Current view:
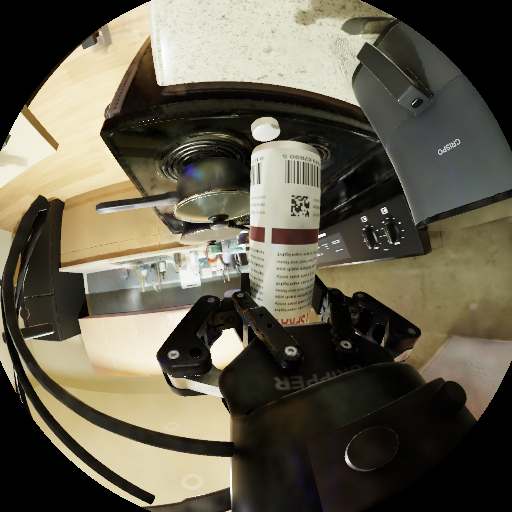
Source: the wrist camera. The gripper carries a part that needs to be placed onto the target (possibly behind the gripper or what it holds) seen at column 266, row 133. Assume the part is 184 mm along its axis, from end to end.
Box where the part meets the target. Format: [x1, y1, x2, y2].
[200, 40, 440, 280]
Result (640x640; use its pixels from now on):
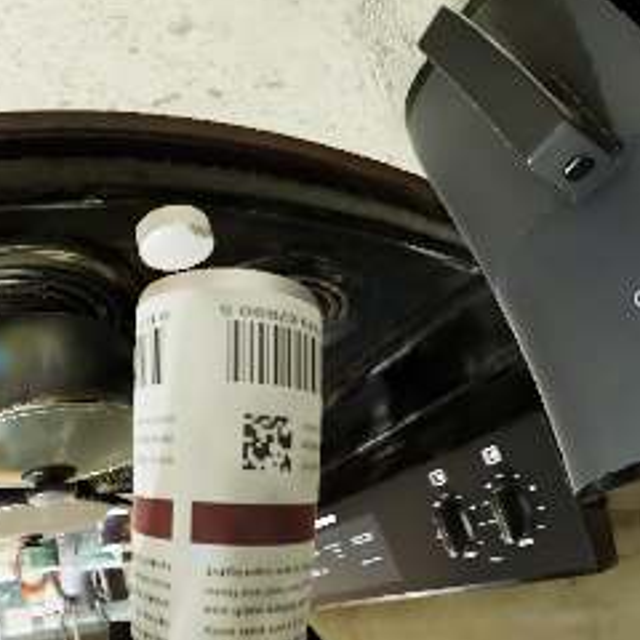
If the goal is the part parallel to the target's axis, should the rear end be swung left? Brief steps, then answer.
Leading end at (228, 297)
50 mm back along its center line: (226, 465)
If it were straight, that would be at (270, 455)
The difference has a component of 45.0 px left
At about 3.64 px/mm, that's 45.0 / 3.64 = 12.4 mm
Its rear end leans asin(12.4 / 50) = 14° that way, so its leading end points right
Answer: No
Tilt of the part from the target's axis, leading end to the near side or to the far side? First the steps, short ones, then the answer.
If it were straight, the part would be seen about 56° from end-on
It's seen about 72° from end-on
Its rear end leans 72 - 56 = 16° to the far side, so its leading end points to the near side
Answer: Near side
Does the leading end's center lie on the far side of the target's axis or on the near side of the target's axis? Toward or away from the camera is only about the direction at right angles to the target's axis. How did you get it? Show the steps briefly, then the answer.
Leading end at (228, 297), target at (177, 248)
Gap along the axis ≈ 34.8 mm
Pushed straight on, it lands at (203, 216)
Its miss has a component of 25.5 px to the near side
Scale that way ≈ 1.88 px/mm
Offset = 25.5 / 1.88 = 13.6 mm
Answer: Near side
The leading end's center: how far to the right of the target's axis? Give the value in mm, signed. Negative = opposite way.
11.2
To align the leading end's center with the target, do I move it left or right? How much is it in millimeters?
Left, 11.2 mm
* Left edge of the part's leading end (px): (143, 299)
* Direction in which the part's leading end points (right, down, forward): [0.02, -0.97, -0.23]
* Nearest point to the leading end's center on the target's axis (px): (198, 328)
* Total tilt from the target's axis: 21°
